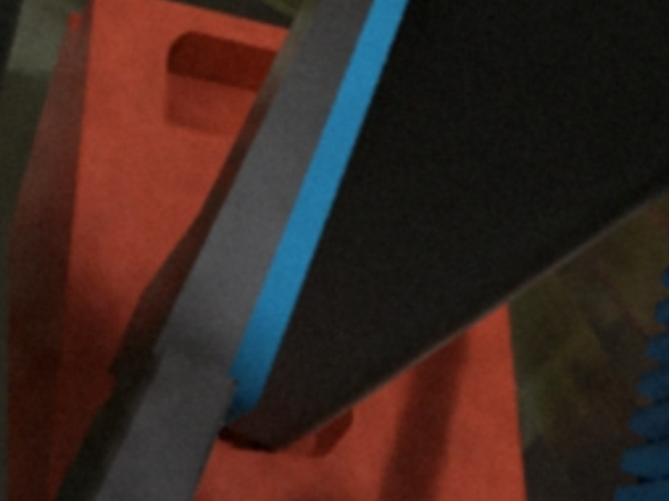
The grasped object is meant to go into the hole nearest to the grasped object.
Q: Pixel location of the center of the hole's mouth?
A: (254, 387)
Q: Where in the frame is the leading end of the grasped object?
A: (230, 363)
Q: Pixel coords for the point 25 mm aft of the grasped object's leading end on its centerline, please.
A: (279, 316)
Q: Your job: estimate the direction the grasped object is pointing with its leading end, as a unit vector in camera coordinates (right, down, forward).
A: [-0.37, 0.44, 0.82]
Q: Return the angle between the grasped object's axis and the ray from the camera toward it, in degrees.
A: 26
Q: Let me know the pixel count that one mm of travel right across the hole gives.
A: 5.0
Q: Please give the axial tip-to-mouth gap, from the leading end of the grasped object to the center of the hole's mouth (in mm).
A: 6.8
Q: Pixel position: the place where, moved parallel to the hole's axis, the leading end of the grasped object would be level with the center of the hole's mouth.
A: (218, 374)
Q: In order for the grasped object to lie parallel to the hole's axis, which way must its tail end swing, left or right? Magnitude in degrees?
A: 2° right
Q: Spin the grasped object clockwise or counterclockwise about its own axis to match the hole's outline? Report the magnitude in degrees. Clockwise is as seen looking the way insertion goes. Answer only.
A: 18° counterclockwise
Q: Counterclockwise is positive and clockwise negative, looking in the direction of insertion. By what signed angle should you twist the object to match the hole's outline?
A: +18°
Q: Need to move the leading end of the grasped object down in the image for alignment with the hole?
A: yes
